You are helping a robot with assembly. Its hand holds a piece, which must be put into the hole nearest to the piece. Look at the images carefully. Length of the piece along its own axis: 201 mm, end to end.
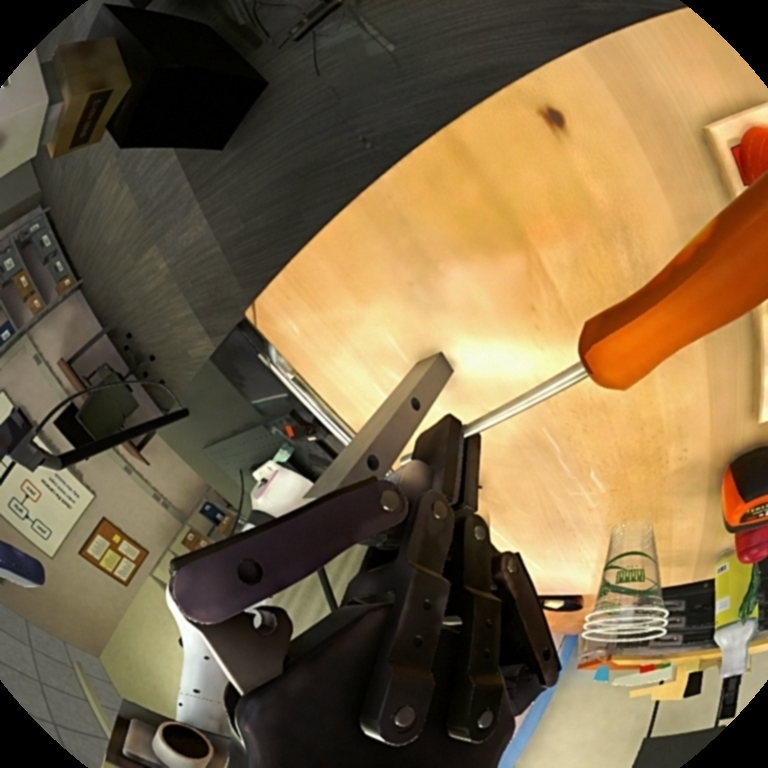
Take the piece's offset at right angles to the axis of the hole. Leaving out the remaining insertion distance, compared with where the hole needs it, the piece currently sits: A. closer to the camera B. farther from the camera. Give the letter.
A

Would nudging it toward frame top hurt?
No

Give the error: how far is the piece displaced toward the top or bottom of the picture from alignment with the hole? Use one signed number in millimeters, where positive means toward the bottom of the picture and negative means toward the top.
+2.1 mm

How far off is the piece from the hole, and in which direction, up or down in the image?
2.1 mm down

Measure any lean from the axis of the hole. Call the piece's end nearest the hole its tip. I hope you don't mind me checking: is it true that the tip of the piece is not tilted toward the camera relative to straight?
Yes

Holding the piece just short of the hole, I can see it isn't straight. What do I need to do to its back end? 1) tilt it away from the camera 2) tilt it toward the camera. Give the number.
1

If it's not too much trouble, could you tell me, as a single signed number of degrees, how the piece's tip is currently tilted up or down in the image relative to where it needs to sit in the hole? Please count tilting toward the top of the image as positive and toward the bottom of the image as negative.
-11°

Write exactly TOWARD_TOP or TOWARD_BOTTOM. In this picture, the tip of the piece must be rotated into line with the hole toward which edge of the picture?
TOWARD_TOP
